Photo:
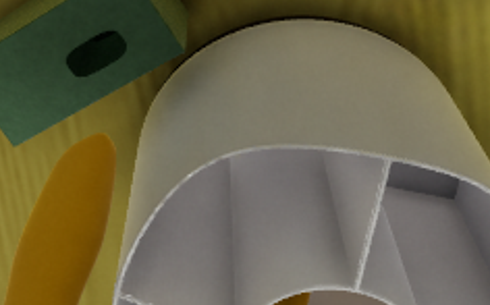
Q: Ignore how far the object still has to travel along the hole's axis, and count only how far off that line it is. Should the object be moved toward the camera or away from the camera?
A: toward the camera

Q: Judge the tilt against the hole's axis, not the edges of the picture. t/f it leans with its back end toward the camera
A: false

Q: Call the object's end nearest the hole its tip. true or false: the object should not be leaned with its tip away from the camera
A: false

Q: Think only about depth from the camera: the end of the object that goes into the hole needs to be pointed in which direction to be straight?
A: Away from the camera

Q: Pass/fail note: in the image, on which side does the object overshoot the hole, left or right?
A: Right

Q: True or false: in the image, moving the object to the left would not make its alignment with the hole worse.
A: True
